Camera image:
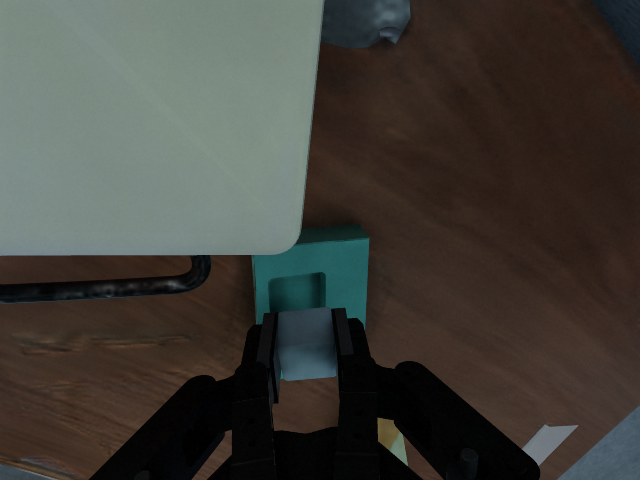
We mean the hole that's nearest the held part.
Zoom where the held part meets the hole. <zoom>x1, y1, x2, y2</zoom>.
<zoom>220, 230, 400, 410</zoom>
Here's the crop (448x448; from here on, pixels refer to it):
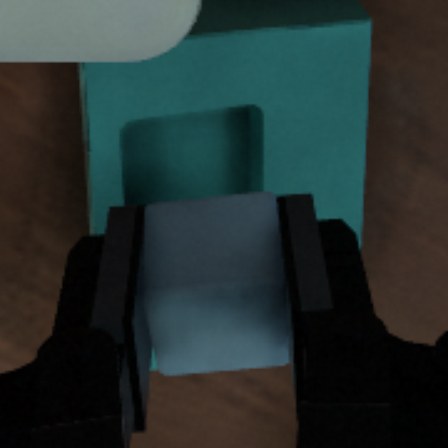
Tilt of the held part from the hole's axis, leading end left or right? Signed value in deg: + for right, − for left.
12
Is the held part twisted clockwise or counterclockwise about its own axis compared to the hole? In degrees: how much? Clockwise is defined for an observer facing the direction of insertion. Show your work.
Across its leading end, its midline runs from [148, 242] to [279, 232]
Matched to the hole, that would run from [147, 238] to [279, 236]
So it's rolled about 5° counterclockwise
Answer: counterclockwise, 5 deg
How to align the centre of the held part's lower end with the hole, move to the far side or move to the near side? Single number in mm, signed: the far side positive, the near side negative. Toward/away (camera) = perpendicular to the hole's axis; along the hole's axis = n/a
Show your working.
Leading end at [213, 237], hole at [193, 176]
Gap along the axis ≈ 26.9 mm
Pushed straight in, it lands at [190, 164]
Its miss has a component of 12.0 px to the near side
Scale that way ≈ 4.01 px/mm
Offset = 12.0 / 4.01 = 3.0 mm
Answer: 3.0
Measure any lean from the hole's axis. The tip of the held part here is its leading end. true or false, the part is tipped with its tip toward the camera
true
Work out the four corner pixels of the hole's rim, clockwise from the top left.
[118, 118], [263, 103], [262, 229], [125, 246]
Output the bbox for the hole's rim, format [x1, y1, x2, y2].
[118, 103, 263, 246]
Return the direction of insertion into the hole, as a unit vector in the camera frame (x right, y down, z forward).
[-0.21, -0.41, 0.89]
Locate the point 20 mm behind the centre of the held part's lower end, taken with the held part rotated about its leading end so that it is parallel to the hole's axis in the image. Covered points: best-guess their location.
[234, 302]
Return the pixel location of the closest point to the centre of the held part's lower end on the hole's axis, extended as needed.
[216, 250]
